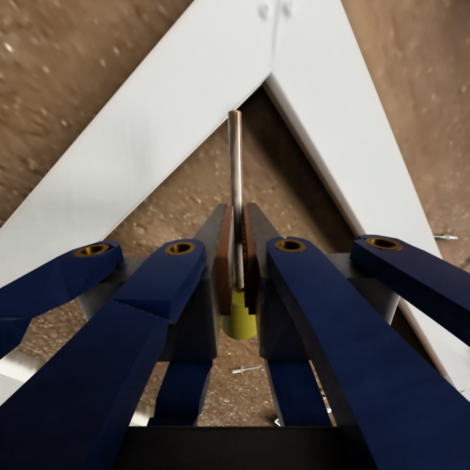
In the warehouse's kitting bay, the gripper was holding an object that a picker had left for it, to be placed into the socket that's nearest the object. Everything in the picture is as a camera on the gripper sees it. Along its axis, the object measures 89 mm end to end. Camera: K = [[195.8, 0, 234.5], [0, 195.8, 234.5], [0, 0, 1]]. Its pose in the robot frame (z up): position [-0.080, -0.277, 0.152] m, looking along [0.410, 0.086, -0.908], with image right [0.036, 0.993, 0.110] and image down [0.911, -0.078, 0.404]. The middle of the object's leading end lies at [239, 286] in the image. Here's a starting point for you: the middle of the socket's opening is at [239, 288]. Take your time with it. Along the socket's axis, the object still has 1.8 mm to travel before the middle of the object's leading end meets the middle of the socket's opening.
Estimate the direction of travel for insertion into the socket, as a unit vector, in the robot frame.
[1.00, 0.00, 0.00]
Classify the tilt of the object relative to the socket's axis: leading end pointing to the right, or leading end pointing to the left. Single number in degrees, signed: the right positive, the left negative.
0
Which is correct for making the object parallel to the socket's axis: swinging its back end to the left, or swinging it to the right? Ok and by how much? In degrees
0°
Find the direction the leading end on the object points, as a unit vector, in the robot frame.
[1.00, -0.01, 0.08]
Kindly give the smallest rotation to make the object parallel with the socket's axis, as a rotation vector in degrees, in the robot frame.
[0, 5, 1]
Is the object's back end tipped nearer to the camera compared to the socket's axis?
no
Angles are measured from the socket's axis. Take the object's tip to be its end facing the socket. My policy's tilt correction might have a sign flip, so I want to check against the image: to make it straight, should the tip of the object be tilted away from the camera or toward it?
The tip should be tilted away from the camera.
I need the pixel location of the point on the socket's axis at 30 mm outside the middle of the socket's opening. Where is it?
[238, 243]
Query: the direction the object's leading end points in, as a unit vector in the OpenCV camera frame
[0.03, 0.94, 0.33]
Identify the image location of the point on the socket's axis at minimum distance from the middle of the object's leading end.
[239, 286]
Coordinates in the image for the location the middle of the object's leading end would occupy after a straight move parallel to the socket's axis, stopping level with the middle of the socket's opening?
[239, 288]
